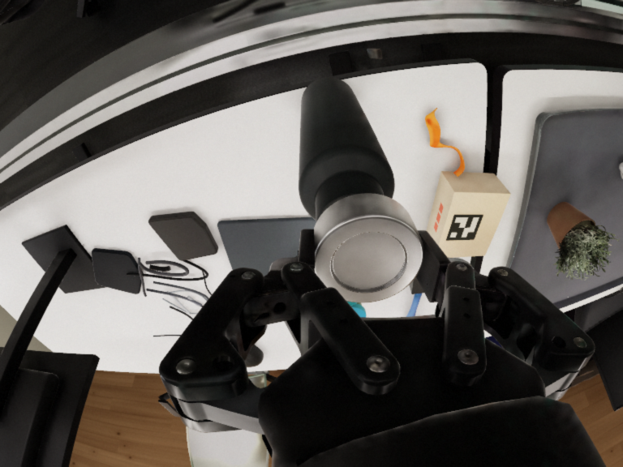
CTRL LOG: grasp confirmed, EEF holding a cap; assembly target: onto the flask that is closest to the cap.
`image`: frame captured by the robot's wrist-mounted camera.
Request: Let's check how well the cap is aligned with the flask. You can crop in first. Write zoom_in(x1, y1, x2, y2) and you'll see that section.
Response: zoom_in(240, 90, 430, 280)
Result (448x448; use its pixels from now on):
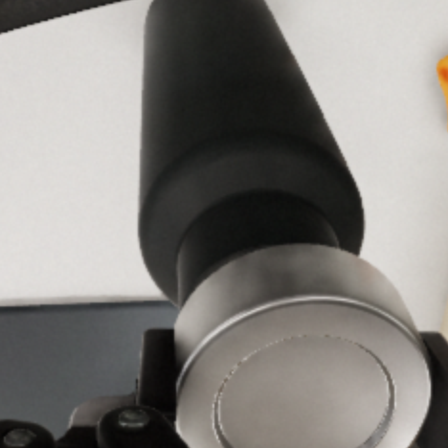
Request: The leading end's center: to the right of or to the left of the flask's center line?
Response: right
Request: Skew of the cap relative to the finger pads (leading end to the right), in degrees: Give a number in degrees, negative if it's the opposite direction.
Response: 0
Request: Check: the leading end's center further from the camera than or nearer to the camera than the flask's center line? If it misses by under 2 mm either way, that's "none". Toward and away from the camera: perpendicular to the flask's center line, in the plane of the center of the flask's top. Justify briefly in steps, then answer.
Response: Leading end at (291, 351), flask at (269, 320)
Gap along the axis ≈ 27.2 mm
Pushed straight on, it lands at (276, 281)
Its miss has a component of 36.7 px nearer to the camera
Scale that way ≈ 2.96 px/mm
Offset = 36.7 / 2.96 = 12.4 mm
Final answer: nearer
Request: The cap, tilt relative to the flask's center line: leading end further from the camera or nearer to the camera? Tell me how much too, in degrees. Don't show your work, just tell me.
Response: further, 7°
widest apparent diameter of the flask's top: 179 px
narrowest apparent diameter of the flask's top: 138 px
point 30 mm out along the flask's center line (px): (284, 400)
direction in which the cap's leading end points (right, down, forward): [0.00, -0.56, 0.83]
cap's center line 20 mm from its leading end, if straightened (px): (304, 415)
